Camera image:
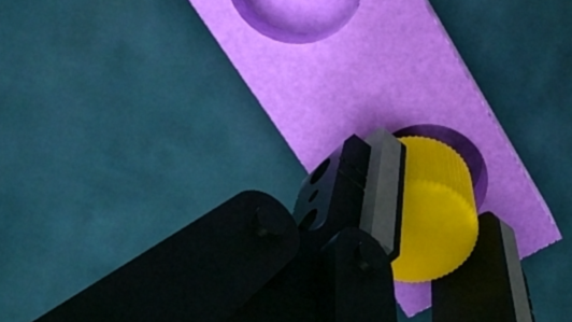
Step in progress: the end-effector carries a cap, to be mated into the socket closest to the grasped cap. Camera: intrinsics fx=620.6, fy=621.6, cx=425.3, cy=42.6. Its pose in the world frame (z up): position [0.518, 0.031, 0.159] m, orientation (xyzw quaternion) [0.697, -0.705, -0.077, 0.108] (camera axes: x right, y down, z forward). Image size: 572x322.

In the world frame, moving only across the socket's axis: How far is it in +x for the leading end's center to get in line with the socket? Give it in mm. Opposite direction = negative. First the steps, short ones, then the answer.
Move right ≈ 3.4 mm, along [0.06, -1.00, 0.00]
Move away from the camera ≈ 1.2 mm, along [-1.00, -0.06, 0.00]
x: 3.4 × 0.06 + 1.2 × -1.0 = -1.0 mm
Answer: -1.0
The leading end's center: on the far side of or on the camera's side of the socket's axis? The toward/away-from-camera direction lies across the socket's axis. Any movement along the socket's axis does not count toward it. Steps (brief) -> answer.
Leading end at (412, 185), socket at (425, 182)
Gap along the axis ≈ 3.1 mm
Pushed straight in, it lands at (412, 179)
Its miss has a component of 4.1 px towards the camera
Scale that way ≈ 3.53 px/mm
Offset = 4.1 / 3.53 = 1.2 mm
Answer: camera's side
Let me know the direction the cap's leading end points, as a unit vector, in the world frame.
[0.15, 0.00, -0.99]
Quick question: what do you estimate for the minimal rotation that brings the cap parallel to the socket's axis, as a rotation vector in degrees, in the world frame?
[0, 9, 0]
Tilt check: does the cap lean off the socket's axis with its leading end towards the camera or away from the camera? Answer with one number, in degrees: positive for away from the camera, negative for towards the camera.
-9
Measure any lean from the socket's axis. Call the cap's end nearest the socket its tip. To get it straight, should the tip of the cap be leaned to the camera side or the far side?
Lean it 9° to the far side.
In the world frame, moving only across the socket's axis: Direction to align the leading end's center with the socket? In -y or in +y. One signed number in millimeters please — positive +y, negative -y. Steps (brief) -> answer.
Move right ≈ 3.4 mm, along [0.06, -1.00, 0.00]
Move away from the camera ≈ 1.2 mm, along [-1.00, -0.06, 0.00]
y: 3.4 × -1.0 + 1.2 × -0.06 = -3.5 mm
Answer: -3.5
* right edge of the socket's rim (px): (488, 177)
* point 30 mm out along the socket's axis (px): (432, 250)
